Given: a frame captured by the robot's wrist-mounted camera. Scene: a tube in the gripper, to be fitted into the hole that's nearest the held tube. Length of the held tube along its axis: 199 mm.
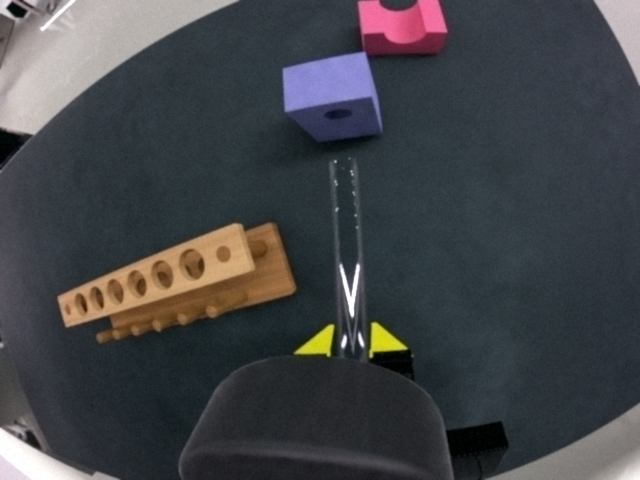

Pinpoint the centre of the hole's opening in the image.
x=338, y=114
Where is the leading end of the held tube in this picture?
x=343, y=162
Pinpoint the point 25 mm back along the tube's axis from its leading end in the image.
x=345, y=195
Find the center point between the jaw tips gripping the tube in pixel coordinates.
x=353, y=338
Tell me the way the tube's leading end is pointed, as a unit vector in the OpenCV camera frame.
[-0.04, -0.98, 0.21]
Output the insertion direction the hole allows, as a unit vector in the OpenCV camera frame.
[-0.08, -1.00, -0.01]
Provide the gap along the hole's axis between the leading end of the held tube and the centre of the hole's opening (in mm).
36
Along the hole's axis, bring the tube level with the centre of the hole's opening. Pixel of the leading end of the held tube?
x=338, y=115
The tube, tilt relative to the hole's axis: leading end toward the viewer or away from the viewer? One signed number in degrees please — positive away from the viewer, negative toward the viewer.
13
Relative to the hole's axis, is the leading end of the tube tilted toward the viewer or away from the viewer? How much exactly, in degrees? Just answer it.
13° away
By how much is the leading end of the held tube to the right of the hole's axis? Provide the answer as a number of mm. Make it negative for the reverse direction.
0
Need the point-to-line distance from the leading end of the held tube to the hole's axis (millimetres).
3
